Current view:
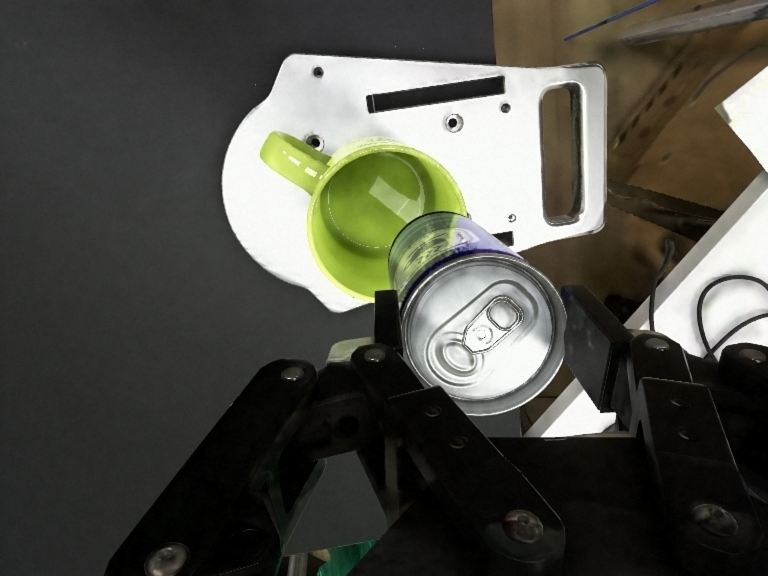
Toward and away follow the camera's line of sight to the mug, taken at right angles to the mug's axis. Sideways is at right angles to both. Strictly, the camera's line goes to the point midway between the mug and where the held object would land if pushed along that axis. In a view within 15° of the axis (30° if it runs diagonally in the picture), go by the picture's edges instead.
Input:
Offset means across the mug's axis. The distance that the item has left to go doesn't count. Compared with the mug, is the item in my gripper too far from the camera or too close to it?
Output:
It's too far from the camera.
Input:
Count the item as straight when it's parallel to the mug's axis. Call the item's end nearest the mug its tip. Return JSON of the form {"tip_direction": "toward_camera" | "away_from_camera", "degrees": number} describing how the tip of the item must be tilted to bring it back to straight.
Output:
{"tip_direction": "toward_camera", "degrees": 5}
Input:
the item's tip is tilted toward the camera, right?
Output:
no
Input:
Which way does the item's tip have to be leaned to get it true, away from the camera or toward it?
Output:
Toward
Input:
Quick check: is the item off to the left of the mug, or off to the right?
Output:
It's off to the right.
